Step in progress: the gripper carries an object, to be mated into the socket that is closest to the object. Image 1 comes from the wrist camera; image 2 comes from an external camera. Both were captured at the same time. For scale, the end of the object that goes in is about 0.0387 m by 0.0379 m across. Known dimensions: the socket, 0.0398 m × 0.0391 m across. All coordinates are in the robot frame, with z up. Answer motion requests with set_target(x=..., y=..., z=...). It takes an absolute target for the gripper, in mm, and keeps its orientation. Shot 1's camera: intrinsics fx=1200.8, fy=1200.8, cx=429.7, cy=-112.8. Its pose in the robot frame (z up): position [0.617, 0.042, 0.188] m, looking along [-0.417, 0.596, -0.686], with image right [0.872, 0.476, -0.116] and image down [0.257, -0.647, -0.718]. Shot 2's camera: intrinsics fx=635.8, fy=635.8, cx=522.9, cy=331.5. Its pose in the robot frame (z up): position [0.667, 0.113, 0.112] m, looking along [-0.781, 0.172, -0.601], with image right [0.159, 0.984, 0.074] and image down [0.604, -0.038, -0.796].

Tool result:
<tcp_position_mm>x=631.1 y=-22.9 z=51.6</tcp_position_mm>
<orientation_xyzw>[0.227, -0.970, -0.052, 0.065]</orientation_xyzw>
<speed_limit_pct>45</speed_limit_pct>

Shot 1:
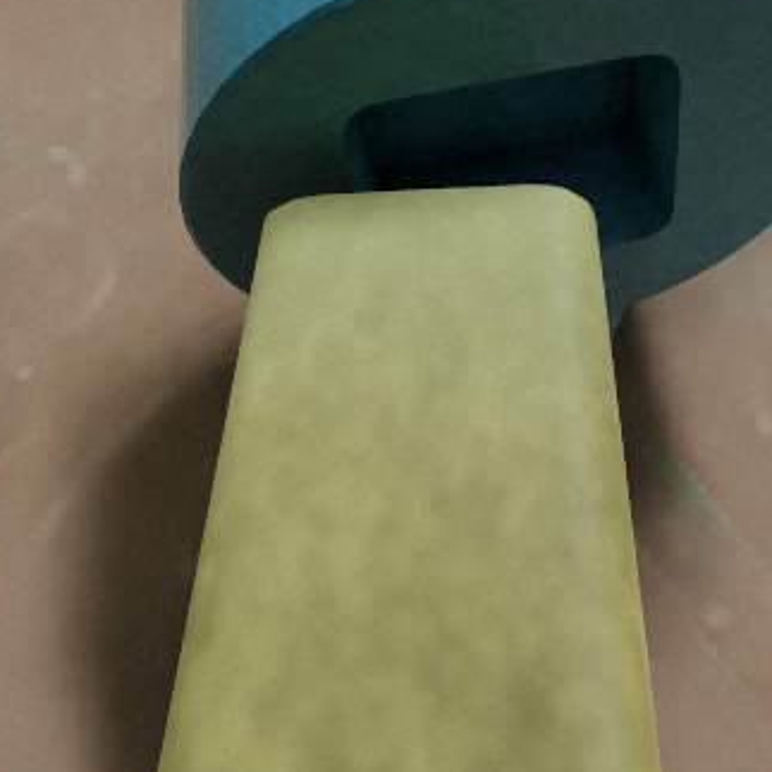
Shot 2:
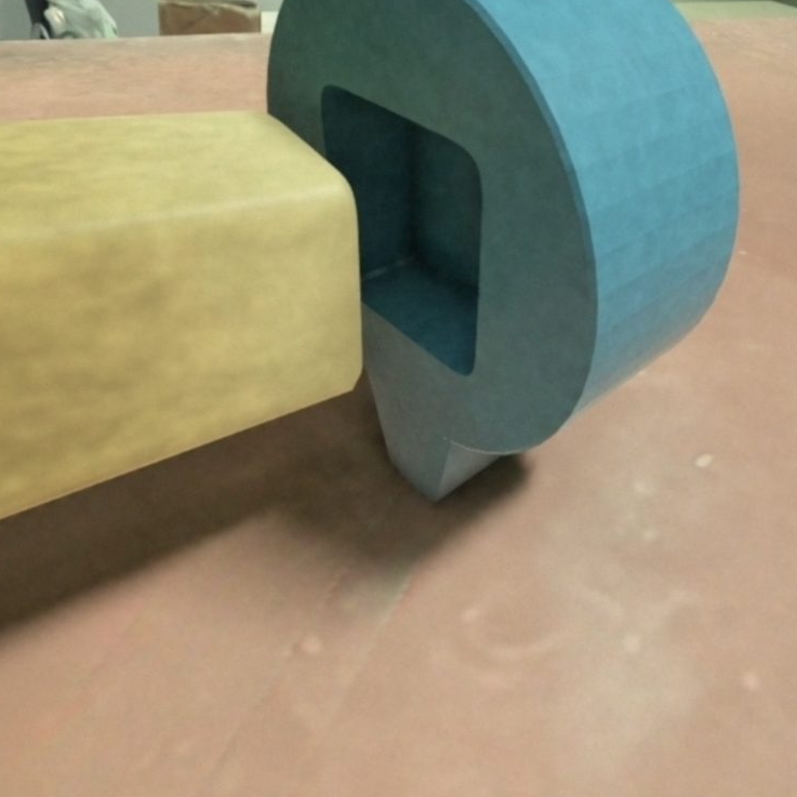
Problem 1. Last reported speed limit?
45%
